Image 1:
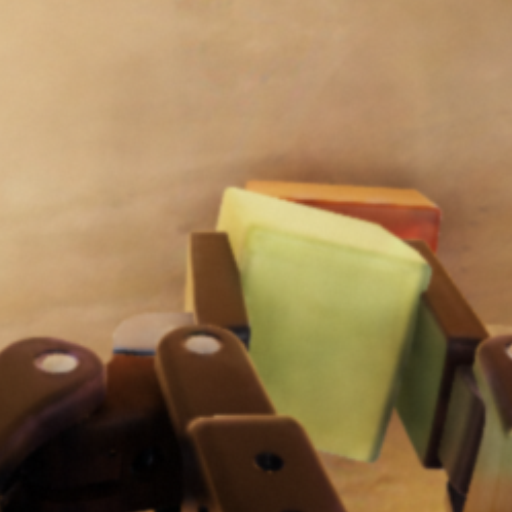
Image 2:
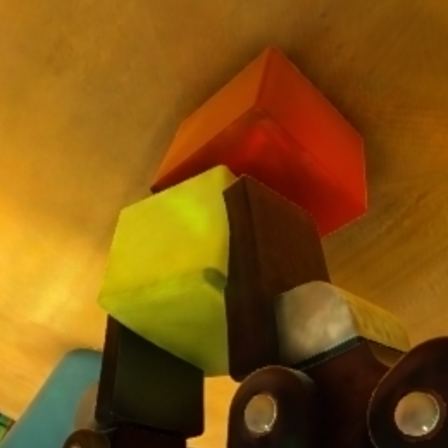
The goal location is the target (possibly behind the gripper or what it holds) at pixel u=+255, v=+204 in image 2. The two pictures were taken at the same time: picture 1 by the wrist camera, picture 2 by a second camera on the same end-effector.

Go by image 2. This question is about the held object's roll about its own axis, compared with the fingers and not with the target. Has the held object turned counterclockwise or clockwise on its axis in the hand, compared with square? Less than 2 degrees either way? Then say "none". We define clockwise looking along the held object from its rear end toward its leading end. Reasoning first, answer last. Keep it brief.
Across its leading end, its midline runs from (166, 184) to (258, 271)
Square in the fingers, that would run from (158, 189) to (266, 267)
So it's rolled about 8° clockwise
Answer: clockwise

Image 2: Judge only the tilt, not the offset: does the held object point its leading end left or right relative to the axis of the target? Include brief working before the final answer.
Leading end at (215, 231)
20 mm back along its center line: (200, 304)
If it were straight, that would be at (194, 302)
The difference has a component of 6.5 px right
At about 5.07 px/mm, that's 6.5 / 5.07 = 1.3 mm
Its rear end leans asin(1.3 / 20) = 4° that way, so its leading end points left
Answer: left

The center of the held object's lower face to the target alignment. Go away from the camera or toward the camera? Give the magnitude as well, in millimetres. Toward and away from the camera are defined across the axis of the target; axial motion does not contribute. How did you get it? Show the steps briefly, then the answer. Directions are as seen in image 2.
Image 2: leading end at (215, 231), target at (255, 204)
Image 1: leading end at (283, 289), target at (332, 298)
Let g be the gap along the axis, d the offset away from image 2's camera, and s the offset to the right in image 2
s ≈ -7.2 mm
In image 2 it looks 7.9 mm out along the axis: 0.69 g + 0.72 d + 0.04 s = 7.9
In image 1 it looks -7.7 mm across the axis (right is positive): -0.99 d + 0.17 s = -7.7
Solving: g = 5.0 mm, d = 6.5 mm
Answer: 6.5 mm toward

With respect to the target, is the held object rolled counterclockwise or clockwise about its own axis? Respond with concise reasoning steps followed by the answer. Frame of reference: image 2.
Across its leading end, its midline runs from (166, 184) to (258, 271)
Matched to the target, that would run from (158, 189) to (266, 267)
So it's rolled about 9° clockwise
Answer: clockwise
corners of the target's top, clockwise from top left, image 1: (240, 195), (444, 207), (422, 399), (227, 384)
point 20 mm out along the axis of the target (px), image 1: (343, 325)
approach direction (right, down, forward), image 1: [0.11, -0.19, 0.98]
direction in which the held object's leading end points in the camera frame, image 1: [0.08, -0.25, 0.97]
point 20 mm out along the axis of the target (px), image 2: (240, 273)
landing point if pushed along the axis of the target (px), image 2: (220, 217)
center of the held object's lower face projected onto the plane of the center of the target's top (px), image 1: (282, 284)

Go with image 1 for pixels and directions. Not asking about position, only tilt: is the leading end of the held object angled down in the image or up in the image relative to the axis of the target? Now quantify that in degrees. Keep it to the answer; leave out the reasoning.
4 degrees up

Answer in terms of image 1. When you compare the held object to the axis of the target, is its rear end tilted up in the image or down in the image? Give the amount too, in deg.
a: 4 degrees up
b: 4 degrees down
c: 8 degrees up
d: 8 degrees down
b
